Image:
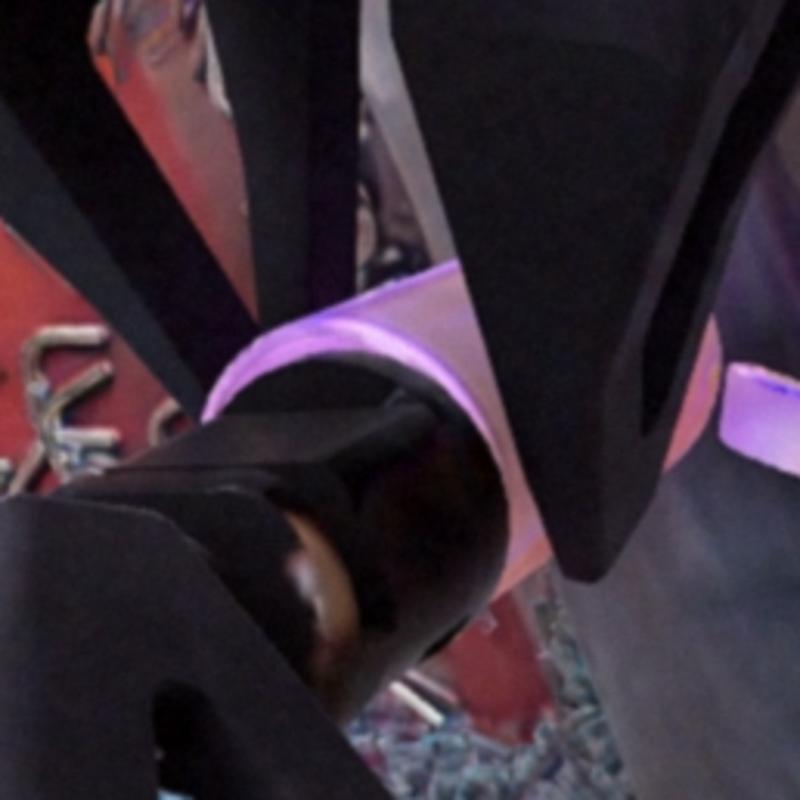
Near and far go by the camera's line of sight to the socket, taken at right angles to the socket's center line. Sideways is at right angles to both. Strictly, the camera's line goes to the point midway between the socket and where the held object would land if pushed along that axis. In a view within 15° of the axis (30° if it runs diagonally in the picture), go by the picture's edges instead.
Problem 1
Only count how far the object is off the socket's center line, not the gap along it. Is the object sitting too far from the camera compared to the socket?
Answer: No
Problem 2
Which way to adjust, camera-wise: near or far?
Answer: Far.
